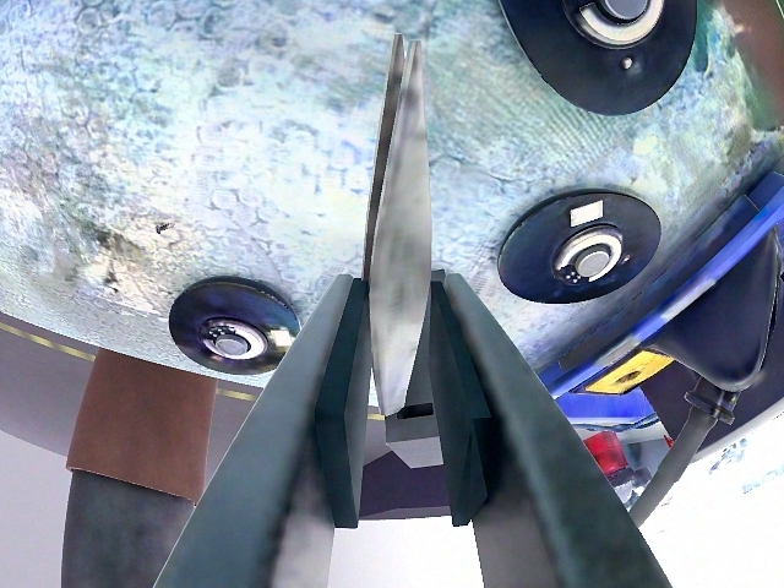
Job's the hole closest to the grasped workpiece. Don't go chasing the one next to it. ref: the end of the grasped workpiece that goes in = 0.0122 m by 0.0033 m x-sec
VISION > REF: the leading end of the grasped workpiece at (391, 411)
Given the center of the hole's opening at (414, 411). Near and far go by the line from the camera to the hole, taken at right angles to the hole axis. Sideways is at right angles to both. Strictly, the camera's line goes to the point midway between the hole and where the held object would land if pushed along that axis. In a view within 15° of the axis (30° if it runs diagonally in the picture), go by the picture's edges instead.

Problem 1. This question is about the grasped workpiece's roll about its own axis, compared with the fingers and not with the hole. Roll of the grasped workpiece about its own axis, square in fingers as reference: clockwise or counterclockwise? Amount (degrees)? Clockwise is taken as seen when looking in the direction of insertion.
22.9 degrees counterclockwise
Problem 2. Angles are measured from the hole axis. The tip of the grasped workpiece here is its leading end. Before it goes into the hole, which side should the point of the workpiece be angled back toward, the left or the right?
It should be angled back toward the right.
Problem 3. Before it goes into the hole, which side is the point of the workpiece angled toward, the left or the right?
It's angled toward the left.
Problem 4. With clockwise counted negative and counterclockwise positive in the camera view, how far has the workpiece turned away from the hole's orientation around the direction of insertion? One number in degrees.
+20.1°
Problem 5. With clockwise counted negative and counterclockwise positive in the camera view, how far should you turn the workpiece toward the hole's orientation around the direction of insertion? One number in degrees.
-20.1°
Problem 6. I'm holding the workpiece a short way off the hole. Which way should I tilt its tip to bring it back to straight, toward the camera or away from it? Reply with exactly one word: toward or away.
toward
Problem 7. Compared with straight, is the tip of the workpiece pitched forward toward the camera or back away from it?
The tip is pitched back away from the camera.
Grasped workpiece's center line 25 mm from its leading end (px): (392, 384)
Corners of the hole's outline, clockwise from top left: (396, 407), (432, 402), (433, 414), (397, 419)
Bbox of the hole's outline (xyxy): [396, 402, 433, 419]
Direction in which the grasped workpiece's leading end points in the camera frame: [-0.02, 0.62, 0.78]
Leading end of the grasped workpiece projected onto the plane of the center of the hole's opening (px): (393, 413)
